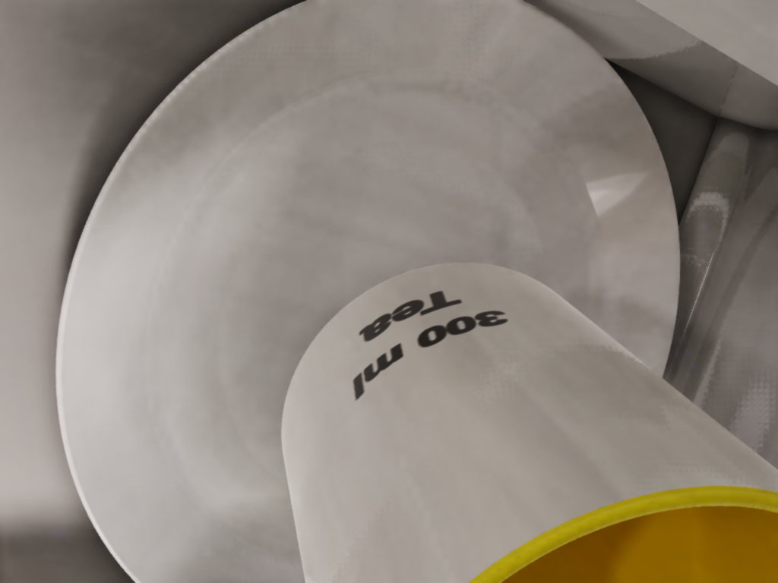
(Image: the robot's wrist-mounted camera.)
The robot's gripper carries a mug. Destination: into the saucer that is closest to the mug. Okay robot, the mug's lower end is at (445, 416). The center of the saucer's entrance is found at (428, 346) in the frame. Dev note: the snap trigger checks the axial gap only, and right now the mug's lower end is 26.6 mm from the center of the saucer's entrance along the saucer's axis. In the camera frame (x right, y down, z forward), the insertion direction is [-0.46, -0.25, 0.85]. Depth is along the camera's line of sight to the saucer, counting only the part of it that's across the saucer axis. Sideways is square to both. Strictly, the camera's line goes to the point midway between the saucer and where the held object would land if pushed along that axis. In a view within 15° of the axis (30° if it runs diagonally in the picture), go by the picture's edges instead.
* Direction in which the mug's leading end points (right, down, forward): [-0.22, -0.34, 0.92]
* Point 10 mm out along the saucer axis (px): (447, 357)
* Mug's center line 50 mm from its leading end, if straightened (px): (582, 516)
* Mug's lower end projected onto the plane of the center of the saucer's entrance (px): (394, 379)
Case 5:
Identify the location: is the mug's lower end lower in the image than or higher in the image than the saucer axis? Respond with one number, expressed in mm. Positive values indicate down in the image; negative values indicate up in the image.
13
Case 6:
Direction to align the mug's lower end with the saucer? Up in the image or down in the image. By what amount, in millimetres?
Up, 13 mm
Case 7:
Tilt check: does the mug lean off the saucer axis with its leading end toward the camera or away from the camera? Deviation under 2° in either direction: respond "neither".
Away
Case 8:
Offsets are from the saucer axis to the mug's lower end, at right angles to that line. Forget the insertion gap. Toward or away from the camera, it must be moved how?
Away from the camera
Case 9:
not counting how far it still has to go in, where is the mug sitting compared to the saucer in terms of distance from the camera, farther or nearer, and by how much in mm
nearer, 3 mm
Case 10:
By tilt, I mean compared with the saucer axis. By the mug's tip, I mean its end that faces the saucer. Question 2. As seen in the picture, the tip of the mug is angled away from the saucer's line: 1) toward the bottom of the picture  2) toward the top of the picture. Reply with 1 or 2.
2
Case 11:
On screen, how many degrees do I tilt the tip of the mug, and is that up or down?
12°, down
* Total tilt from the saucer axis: 15°
